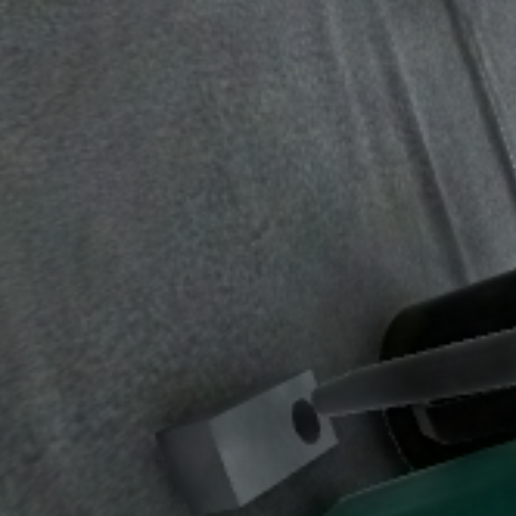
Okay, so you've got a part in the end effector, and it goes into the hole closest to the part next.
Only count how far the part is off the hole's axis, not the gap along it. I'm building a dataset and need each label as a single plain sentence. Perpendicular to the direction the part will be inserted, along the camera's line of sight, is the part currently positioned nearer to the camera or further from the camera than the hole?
It is positioned nearer to the camera.
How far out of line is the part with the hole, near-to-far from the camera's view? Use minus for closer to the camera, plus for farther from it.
-4.2 mm
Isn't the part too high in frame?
Yes
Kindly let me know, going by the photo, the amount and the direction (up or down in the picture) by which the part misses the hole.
Up, 4.5 mm
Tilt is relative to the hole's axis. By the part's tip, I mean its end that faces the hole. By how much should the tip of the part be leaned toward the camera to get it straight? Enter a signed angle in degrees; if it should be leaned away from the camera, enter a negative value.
21°
